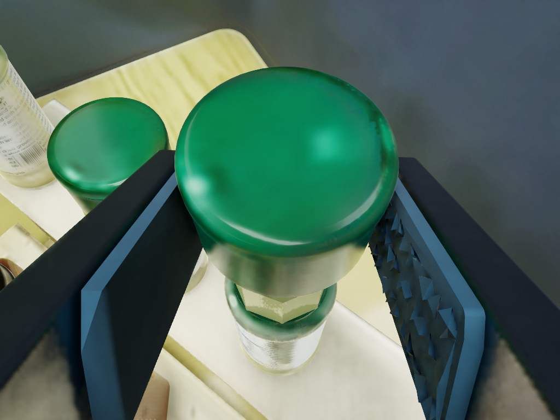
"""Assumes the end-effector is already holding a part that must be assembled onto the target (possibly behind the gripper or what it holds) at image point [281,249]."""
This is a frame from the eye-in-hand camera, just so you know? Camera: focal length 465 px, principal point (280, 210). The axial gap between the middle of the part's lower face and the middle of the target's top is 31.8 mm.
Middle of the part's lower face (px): (284, 213)
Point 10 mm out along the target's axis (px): (281, 233)
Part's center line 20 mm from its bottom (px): (286, 157)
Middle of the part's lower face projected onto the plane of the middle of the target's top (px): (283, 271)
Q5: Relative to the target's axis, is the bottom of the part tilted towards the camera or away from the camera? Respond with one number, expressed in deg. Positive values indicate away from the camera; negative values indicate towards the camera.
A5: 1.6
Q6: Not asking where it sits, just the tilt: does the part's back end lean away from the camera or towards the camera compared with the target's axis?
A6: Towards
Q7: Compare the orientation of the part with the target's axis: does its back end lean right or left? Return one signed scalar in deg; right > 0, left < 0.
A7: 0.5
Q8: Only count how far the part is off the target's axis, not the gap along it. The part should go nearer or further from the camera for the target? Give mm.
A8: Further, 6 mm.
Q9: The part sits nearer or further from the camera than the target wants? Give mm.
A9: Nearer, 6 mm.
